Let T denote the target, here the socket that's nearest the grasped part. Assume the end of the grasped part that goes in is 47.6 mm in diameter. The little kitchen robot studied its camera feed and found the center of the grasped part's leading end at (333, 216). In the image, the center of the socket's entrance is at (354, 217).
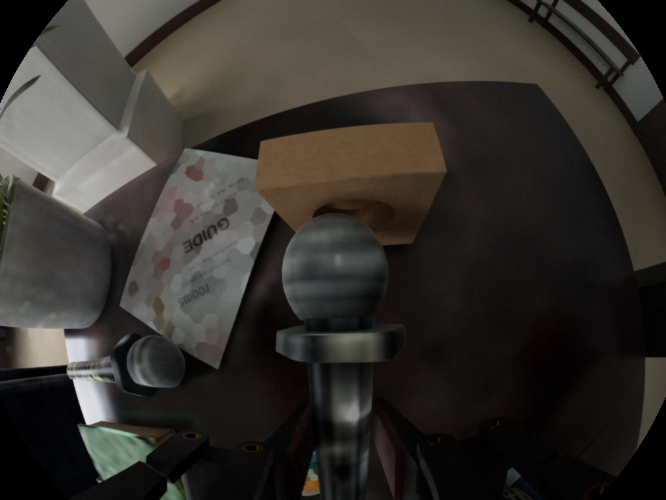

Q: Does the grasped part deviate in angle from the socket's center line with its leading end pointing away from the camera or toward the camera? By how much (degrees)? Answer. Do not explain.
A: toward, 1°
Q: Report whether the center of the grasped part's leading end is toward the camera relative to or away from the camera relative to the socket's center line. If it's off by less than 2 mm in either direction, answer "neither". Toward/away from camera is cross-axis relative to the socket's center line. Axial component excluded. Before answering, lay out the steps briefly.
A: Leading end at (333, 216), socket at (354, 217)
Gap along the axis ≈ 5.3 mm
Pushed straight in, it lands at (333, 207)
Its miss has a component of 10.2 px toward the camera
Scale that way ≈ 0.67 px/mm
Offset = 10.2 / 0.67 = 15.2 mm
So: toward
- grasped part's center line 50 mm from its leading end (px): (336, 310)
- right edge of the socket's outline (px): (395, 215)
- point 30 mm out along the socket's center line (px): (356, 265)
